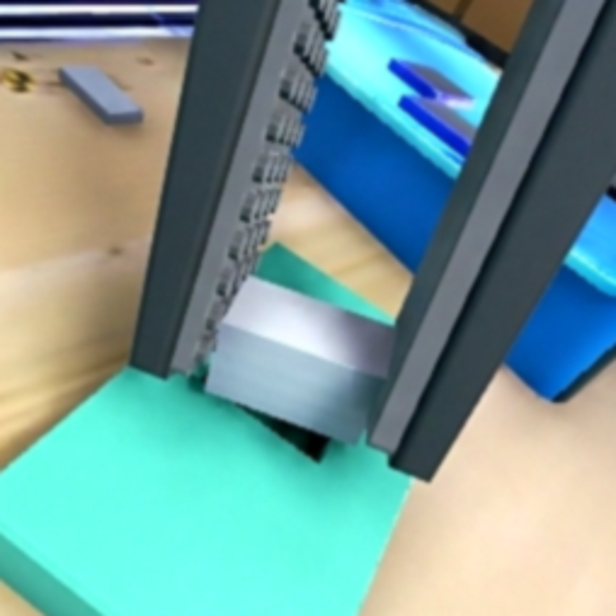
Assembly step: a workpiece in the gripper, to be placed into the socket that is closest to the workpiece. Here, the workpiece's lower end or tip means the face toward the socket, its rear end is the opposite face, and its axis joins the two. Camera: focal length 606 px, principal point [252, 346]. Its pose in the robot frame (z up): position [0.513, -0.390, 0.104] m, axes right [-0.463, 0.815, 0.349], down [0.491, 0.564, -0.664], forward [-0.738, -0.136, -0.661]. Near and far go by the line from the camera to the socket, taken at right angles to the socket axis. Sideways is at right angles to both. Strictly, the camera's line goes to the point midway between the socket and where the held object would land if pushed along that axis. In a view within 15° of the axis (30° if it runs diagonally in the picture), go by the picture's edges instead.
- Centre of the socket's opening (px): [271, 394]
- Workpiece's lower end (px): [289, 391]
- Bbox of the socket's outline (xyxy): [189, 333, 348, 464]
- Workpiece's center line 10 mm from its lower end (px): [309, 335]
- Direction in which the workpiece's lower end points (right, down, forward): [-0.20, 0.71, 0.67]
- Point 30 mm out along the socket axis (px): [378, 219]
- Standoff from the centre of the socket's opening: 4 mm
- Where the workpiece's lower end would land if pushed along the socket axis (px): [277, 410]
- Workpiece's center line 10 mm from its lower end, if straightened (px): [321, 339]
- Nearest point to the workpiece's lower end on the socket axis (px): [283, 375]
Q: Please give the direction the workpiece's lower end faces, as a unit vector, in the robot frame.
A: [-0.05, 0.15, -0.99]
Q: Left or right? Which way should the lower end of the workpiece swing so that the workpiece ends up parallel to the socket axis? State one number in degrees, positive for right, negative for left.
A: -9
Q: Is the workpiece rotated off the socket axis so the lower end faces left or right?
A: Right
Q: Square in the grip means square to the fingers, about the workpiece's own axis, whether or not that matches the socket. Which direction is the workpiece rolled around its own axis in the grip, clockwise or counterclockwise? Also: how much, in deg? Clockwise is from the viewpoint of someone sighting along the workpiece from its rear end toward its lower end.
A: Counterclockwise, 1°
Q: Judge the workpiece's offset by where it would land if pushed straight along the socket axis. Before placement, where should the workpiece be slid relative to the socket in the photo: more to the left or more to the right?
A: It should be slid more to the left.
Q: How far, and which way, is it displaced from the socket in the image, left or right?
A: 2 mm right
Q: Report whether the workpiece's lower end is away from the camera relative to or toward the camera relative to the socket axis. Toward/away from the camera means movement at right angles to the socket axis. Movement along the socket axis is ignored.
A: Toward
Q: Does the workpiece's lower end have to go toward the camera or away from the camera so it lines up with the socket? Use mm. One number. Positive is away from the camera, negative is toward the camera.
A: 2
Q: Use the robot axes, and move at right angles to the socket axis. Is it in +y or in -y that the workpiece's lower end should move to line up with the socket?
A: -y
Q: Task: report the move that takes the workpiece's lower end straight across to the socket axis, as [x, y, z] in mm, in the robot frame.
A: [-1.9, -1.9, 0.0]
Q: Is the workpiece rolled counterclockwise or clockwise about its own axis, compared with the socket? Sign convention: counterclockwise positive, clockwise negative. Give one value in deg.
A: 12
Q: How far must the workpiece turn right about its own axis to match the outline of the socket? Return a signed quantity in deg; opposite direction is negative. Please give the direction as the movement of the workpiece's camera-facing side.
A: -12
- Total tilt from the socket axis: 9°
